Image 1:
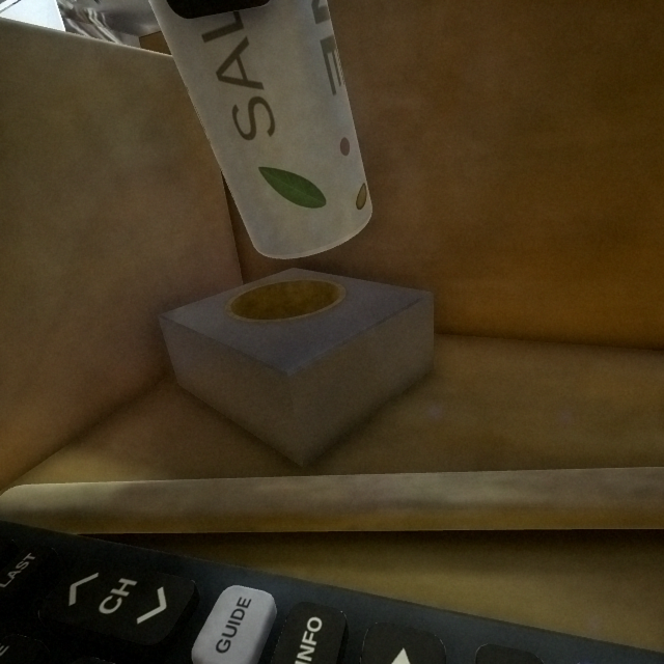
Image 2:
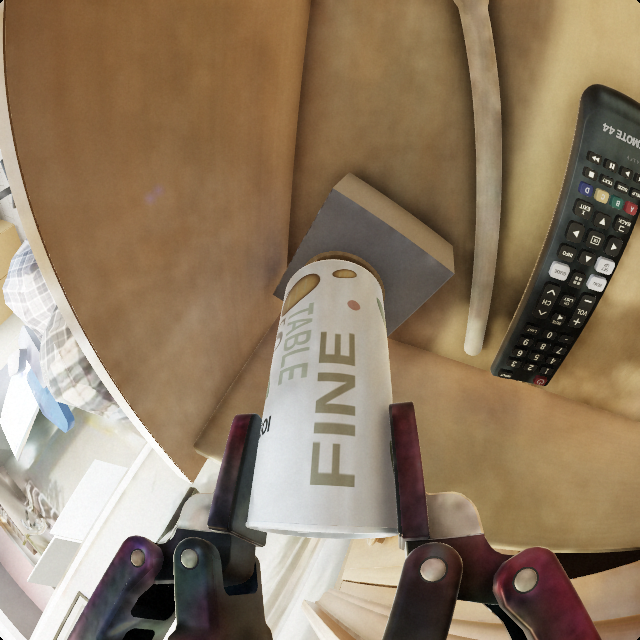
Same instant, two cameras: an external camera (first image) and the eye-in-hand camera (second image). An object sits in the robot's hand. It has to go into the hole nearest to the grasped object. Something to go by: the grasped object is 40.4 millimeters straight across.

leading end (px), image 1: [313, 229]
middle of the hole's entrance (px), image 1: [285, 297]
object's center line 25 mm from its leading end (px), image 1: [288, 151]
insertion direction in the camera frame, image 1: [0.10, 0.90, 0.42]
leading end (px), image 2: [333, 295]
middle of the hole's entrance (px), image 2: [341, 290]
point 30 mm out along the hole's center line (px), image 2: [323, 328]
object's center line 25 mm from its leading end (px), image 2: [331, 342]
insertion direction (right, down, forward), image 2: [0.32, -0.63, 0.70]
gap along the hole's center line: 2.5 cm
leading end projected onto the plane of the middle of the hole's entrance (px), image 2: [348, 265]
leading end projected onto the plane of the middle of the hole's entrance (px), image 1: [322, 300]
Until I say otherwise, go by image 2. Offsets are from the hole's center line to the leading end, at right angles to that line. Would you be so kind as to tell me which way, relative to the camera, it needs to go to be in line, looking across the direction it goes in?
Away from the camera
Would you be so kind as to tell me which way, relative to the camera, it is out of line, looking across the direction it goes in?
Toward the camera
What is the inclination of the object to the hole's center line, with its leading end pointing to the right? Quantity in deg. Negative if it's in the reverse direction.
-16
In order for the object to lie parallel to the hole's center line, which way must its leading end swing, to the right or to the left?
right
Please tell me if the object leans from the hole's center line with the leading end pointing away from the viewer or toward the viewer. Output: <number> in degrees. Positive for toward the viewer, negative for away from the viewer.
0
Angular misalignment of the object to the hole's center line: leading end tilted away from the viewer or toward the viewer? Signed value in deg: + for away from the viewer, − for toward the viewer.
0
